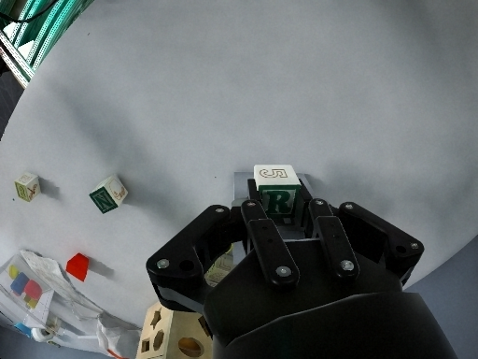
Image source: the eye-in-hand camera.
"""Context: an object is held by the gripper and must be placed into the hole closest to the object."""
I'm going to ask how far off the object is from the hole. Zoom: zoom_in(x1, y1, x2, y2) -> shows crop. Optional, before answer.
zoom_in(220, 160, 320, 260)
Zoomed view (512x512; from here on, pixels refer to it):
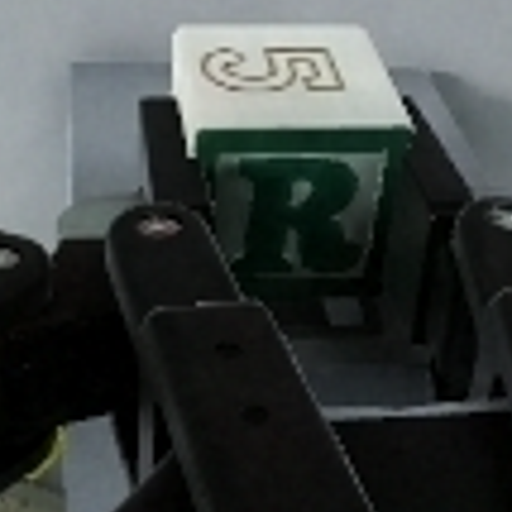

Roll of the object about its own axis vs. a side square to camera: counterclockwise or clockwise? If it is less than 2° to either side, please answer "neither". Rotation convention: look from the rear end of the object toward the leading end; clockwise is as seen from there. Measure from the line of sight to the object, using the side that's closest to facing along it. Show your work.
Across its leading end, its midline runs from (173, 242) to (363, 238)
Square to the camera, that would run from (173, 230) to (365, 250)
So it's rolled about 12° counterclockwise
Answer: Counterclockwise

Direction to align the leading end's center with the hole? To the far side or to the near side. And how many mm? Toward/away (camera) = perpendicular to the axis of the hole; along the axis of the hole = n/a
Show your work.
Leading end at (269, 240), hole at (248, 262)
Gap along the axis ≈ 3.4 mm
Pushed straight in, it lands at (267, 258)
Its miss has a component of 6.5 px to the far side
Scale that way ≈ 3.73 px/mm
Offset = 6.5 / 3.73 = 1.7 mm
Answer: Near side, 1.7 mm

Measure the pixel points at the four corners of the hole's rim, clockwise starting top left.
(144, 206), (326, 207), (365, 324), (156, 326)

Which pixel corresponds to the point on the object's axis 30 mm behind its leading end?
(287, 72)

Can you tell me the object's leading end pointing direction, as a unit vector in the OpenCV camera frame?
[0.00, 0.87, 0.50]

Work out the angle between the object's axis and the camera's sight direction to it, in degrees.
53°

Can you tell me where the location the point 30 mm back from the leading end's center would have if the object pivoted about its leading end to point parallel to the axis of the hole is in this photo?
(292, 70)

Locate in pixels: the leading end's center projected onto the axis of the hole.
(251, 244)
